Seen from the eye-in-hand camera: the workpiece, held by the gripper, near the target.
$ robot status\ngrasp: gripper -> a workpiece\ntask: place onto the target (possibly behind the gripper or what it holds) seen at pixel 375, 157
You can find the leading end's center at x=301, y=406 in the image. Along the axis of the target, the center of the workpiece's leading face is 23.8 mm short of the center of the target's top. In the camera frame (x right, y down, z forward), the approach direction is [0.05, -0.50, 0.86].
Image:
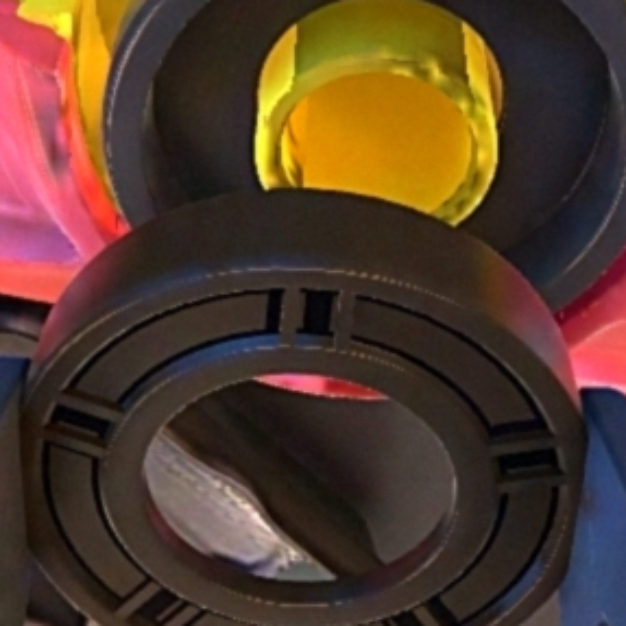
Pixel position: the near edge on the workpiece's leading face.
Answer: x=300, y=184
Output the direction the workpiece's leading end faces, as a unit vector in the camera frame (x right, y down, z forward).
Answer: [0.05, -0.49, 0.87]
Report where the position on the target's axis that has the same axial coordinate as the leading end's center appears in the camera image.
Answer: x=380, y=358
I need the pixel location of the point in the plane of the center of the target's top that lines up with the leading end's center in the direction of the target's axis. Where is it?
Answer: x=309, y=202
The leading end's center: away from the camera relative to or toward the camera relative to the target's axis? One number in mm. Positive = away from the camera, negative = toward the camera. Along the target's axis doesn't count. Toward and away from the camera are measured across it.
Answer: 4.7
